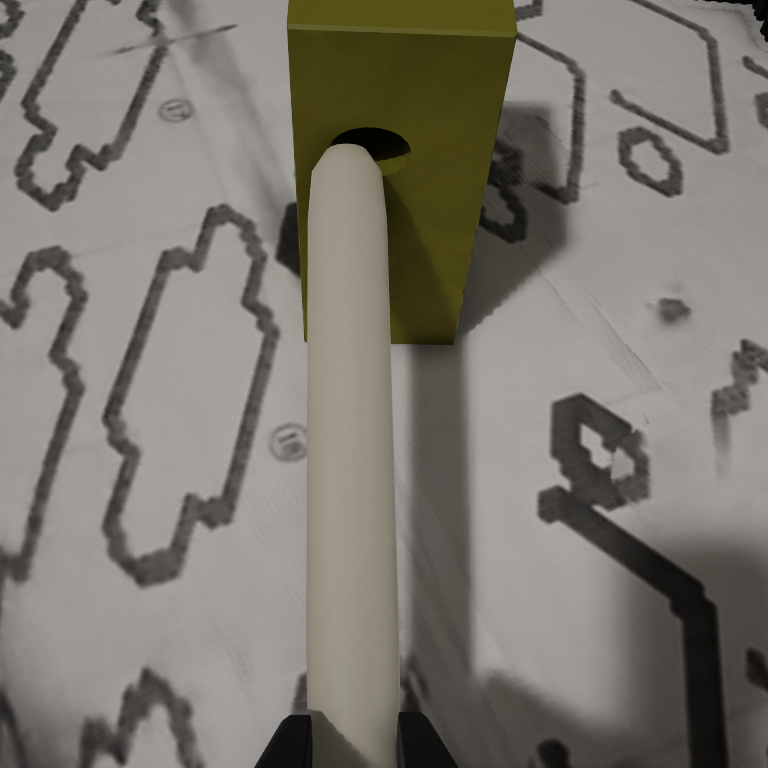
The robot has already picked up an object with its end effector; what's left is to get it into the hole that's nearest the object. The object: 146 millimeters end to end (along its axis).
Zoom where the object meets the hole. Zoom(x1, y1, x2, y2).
zoom(150, 0, 530, 380)
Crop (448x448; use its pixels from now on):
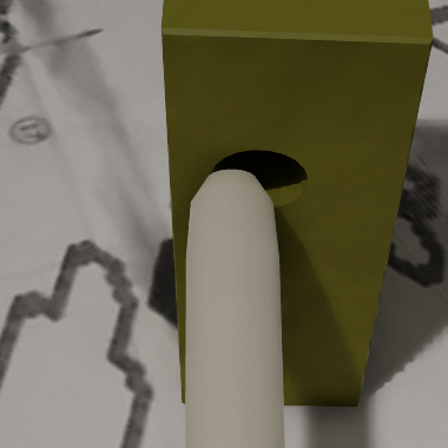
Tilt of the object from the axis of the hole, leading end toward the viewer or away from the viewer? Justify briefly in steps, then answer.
If it were straight, the object would be seen about 43° from end-on
It's seen about 53° from end-on
Its back end leans 53 - 43 = 10° away from the viewer, so its leading end points toward the viewer
Answer: toward
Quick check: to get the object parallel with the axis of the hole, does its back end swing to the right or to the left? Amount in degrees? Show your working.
Leading end at [231, 180]
30 mm back along its center line: [234, 377]
If it were straight, that would be at [227, 356]
The difference has a component of 6.8 px to the right
At about 8.1 px/mm, that's 6.8 / 8.1 = 0.8 mm
Its back end leans asin(0.8 / 30) = 2° that way, so its leading end points to the left
Answer: left, 2°
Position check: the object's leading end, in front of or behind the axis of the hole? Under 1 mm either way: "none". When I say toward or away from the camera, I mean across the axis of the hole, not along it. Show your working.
Leading end at [231, 180], hole at [259, 180]
Gap along the axis ≈ 2.0 mm
Pushed straight in, it lands at [231, 170]
Its miss has a component of 9.1 px toward the viewer
Scale that way ≈ 5.45 px/mm
Offset = 9.1 / 5.45 = 1.7 mm
Answer: in front
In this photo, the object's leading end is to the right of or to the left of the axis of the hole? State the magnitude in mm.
left, 3.8 mm
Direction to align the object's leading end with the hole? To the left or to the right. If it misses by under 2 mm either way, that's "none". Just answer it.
right
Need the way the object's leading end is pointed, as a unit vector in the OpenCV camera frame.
[-0.03, -0.92, 0.38]
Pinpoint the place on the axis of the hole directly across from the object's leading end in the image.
[258, 190]
